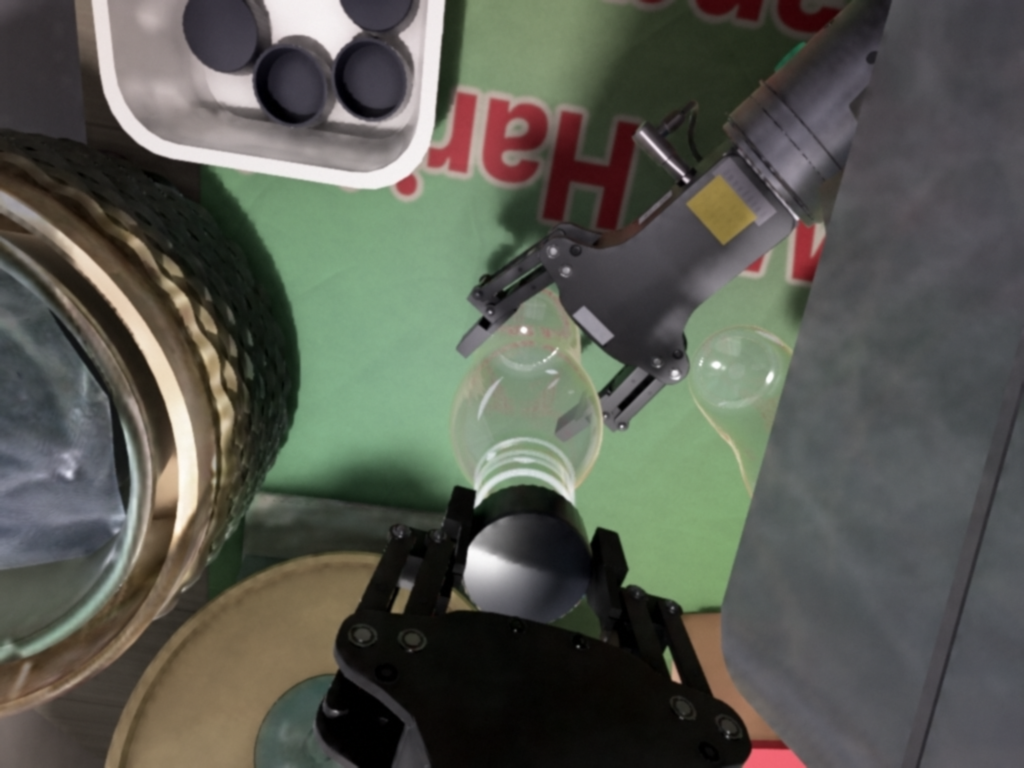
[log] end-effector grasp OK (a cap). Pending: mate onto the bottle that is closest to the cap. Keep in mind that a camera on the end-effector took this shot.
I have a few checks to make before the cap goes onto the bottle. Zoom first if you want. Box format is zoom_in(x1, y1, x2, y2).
zoom_in(440, 420, 660, 640)
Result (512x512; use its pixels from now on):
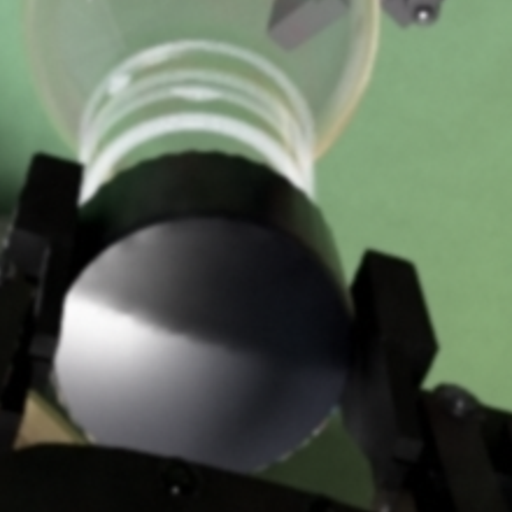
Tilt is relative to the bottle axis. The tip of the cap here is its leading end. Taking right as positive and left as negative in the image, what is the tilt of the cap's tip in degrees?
-2°
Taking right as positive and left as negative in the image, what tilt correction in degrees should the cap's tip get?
2°
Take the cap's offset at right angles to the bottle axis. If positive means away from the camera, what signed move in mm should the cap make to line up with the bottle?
-6 mm
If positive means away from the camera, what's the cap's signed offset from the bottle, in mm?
+6 mm
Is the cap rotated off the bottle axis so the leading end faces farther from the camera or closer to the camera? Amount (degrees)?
farther, 6°
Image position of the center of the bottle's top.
(194, 220)
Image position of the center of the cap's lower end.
(198, 281)
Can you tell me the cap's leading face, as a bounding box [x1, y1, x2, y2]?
[54, 149, 340, 405]
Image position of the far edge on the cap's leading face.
(196, 406)
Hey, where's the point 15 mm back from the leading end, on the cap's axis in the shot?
(201, 340)
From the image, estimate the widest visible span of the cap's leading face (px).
287 px
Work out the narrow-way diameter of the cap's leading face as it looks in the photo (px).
255 px
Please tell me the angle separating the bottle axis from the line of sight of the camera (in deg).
34°
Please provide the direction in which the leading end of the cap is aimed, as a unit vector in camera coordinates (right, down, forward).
[-0.01, -0.27, 0.96]
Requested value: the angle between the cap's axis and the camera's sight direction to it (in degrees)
30°
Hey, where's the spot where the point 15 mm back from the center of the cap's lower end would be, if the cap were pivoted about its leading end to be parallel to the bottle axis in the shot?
(196, 350)
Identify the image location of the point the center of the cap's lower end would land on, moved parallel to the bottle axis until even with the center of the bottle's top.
(198, 256)
